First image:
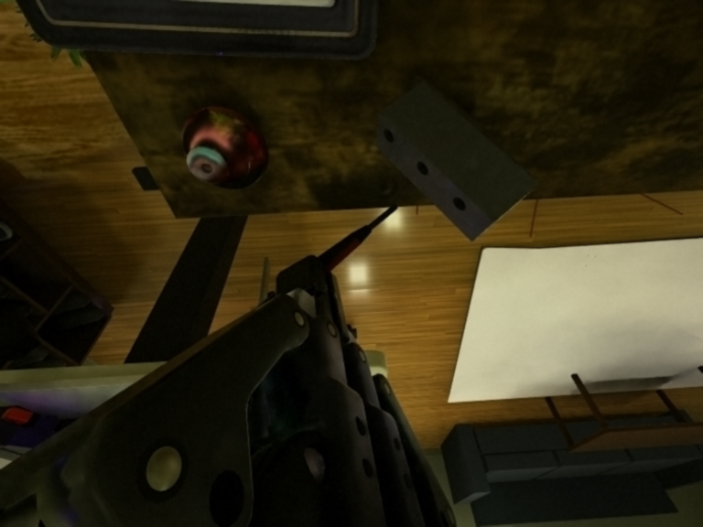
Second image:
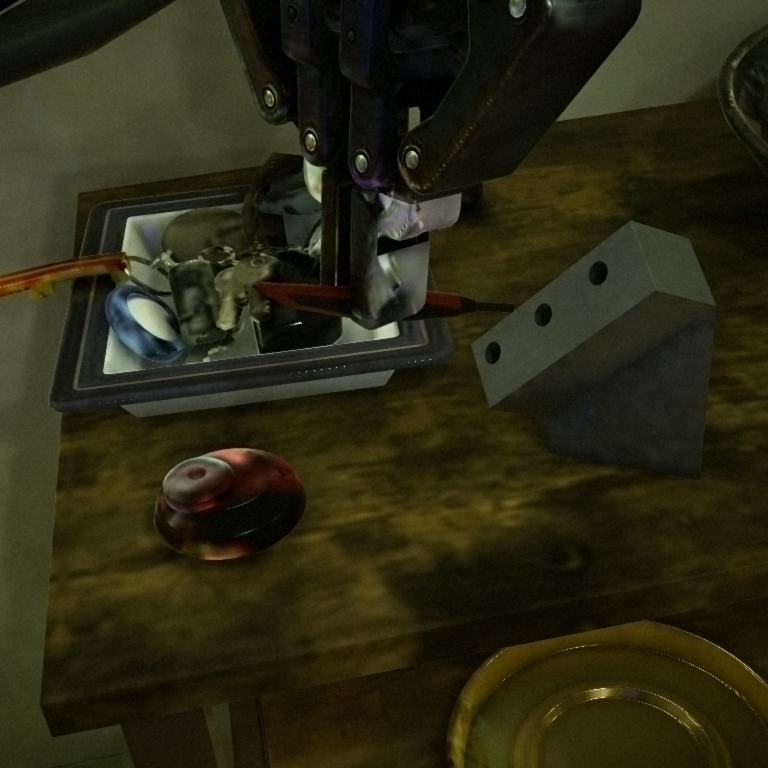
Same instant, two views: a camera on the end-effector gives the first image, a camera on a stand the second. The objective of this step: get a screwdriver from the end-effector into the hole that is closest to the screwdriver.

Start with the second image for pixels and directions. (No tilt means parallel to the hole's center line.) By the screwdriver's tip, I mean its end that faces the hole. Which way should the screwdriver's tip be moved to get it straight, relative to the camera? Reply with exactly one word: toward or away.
toward

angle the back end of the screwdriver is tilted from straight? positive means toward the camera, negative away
+4°

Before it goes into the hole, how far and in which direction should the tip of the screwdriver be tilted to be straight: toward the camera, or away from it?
4° toward the camera

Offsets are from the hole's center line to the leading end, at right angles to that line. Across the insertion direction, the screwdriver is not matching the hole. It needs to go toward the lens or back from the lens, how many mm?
Back from the lens, 7 mm.

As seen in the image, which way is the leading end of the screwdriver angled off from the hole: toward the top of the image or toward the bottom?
top
